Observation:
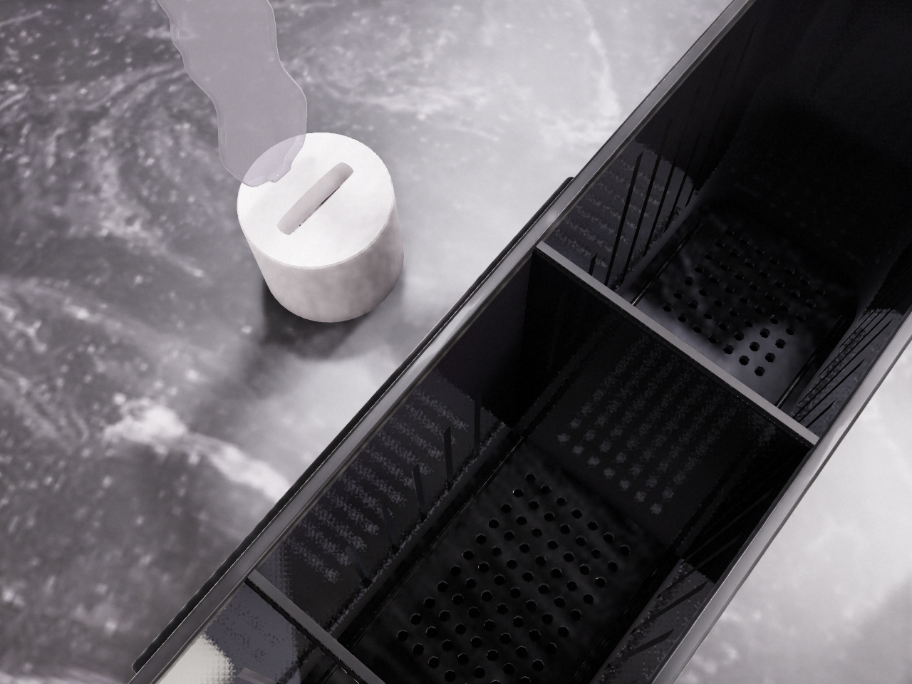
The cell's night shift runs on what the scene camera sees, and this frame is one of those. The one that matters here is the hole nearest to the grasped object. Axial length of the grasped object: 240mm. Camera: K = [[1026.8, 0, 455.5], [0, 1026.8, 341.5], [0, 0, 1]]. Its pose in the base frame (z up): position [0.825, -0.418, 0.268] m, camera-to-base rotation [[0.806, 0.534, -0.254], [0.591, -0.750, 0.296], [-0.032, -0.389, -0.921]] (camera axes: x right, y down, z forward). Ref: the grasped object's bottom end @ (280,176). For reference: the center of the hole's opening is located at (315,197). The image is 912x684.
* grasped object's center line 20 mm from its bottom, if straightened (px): (265,133)
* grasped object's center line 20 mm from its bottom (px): (259,122)
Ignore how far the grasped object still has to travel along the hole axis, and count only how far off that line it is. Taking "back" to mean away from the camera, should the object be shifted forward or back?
forward
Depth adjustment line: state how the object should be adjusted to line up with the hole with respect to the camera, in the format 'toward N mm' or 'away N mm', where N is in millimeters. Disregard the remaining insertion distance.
toward 8.5 mm
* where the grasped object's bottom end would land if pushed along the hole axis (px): (281,179)
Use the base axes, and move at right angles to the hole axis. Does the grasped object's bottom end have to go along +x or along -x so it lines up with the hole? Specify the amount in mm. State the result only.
10.9 mm +x
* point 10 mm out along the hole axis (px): (308,177)
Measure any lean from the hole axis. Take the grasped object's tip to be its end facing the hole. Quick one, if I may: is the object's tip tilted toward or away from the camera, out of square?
Toward
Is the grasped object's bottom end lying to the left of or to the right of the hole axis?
left
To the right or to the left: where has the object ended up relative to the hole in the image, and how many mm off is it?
To the left, 6.8 mm
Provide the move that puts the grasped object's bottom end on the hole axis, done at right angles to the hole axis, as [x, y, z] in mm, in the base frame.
[10.9, 0.7, 0.0]
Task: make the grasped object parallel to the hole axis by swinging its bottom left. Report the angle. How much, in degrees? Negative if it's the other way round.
+1.5
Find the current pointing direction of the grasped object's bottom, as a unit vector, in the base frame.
[0.17, -0.09, -0.98]
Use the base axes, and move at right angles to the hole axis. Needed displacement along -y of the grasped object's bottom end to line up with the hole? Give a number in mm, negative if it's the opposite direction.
-0.7
